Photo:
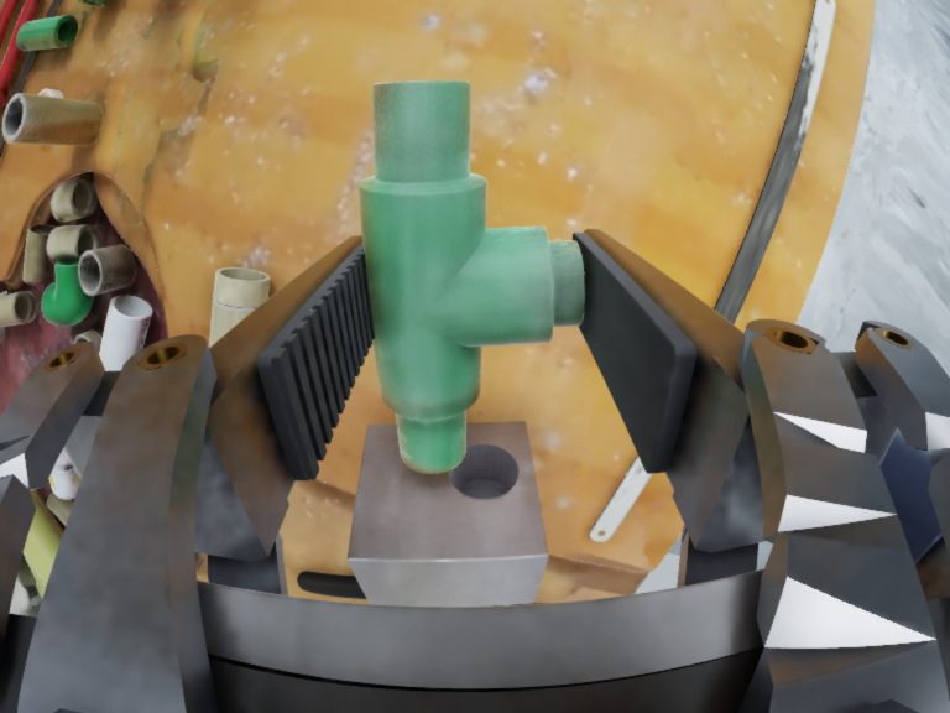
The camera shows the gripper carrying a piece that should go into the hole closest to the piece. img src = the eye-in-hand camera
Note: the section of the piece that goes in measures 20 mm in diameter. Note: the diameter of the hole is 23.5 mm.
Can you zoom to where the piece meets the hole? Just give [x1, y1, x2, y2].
[220, 120, 680, 580]
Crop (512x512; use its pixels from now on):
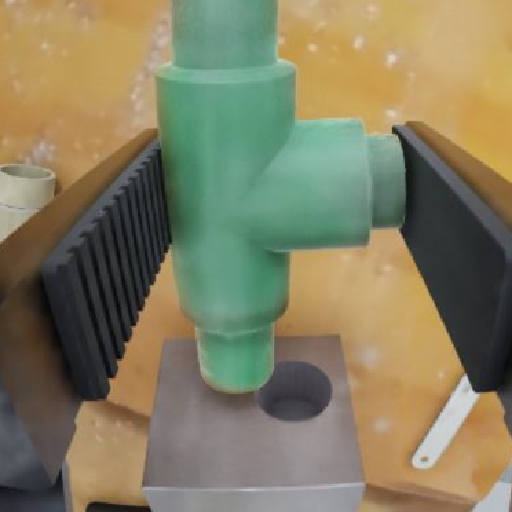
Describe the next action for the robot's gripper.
Swing the piece's back end 4° towards the camera, pivoting on its leading end. Move the piece 15.9 mm right and 4.3 mm away from the camera. Then push it straight in.
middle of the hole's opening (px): (293, 389)
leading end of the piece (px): (236, 367)
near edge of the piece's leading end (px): (236, 395)
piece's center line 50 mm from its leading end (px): (226, 201)
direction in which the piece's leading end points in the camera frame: [-0.01, 0.83, 0.56]
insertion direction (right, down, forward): [-0.01, 0.79, 0.61]
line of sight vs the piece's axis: 44°
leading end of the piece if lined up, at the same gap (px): (294, 354)
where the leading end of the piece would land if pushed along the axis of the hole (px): (240, 402)
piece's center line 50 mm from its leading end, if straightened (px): (223, 209)
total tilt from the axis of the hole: 4°
